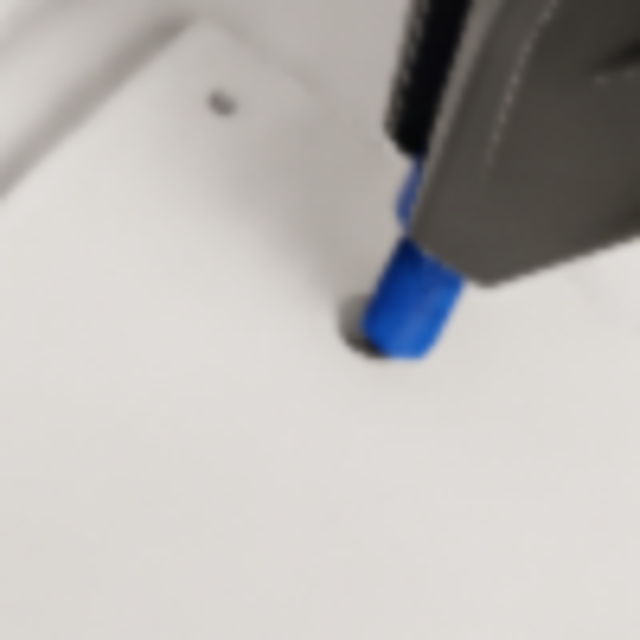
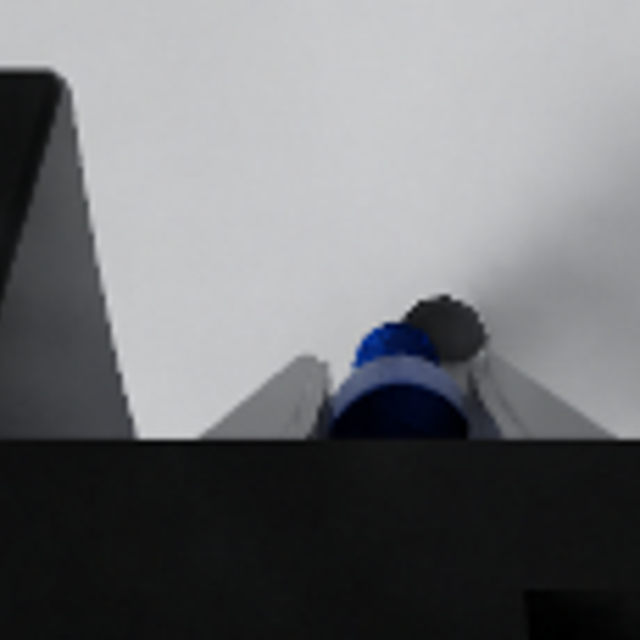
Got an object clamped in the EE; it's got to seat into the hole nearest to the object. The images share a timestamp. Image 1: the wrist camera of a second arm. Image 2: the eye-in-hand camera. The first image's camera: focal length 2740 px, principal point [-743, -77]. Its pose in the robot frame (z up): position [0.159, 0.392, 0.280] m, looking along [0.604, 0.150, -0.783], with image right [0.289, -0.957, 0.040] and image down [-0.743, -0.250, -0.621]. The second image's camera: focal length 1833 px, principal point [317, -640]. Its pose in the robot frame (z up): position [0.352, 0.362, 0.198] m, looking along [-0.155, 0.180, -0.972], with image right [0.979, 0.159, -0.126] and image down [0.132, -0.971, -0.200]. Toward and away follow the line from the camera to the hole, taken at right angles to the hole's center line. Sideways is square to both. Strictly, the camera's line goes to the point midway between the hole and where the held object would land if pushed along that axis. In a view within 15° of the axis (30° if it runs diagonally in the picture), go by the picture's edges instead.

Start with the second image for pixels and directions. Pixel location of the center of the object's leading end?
[396, 368]
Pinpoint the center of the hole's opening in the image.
[442, 347]
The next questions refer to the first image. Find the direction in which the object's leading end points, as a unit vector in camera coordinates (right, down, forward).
[0.00, 0.70, 0.71]
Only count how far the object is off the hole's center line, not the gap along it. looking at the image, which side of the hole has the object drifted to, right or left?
right
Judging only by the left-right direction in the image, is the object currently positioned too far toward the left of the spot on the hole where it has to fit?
No
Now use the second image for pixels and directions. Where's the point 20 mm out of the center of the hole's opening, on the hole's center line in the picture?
[428, 426]
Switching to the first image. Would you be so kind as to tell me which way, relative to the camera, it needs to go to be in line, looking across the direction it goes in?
Away from the camera
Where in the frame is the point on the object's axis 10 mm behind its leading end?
[424, 277]
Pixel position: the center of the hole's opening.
[372, 325]
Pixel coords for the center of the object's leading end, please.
[396, 332]
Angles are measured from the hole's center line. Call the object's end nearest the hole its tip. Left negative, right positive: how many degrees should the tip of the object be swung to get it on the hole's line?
-6°
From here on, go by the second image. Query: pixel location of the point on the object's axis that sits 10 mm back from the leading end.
[398, 402]
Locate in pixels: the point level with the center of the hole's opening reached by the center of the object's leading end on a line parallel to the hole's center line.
[401, 349]
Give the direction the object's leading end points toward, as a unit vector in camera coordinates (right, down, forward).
[0.03, 0.25, 0.97]
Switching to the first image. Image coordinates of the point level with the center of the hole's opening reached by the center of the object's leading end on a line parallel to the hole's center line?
[379, 355]
